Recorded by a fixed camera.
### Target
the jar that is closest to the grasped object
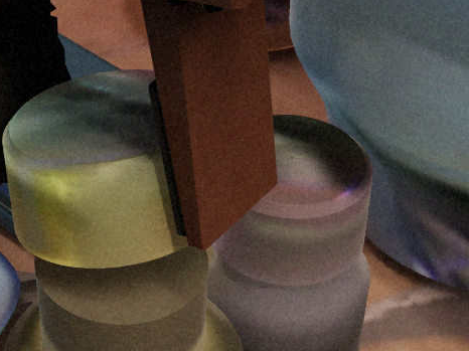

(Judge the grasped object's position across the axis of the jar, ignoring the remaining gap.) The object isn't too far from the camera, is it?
Yes, it is.
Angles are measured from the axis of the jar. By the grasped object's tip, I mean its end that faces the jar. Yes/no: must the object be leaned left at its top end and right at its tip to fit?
no
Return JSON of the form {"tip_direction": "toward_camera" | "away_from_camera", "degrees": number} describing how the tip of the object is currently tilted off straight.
{"tip_direction": "toward_camera", "degrees": 12}
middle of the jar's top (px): [122, 259]
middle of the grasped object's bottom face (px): [121, 206]
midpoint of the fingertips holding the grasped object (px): [126, 178]
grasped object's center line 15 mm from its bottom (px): [112, 146]
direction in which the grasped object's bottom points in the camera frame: [0.11, 0.89, 0.44]
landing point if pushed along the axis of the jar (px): [121, 233]
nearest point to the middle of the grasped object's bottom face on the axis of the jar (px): [121, 233]
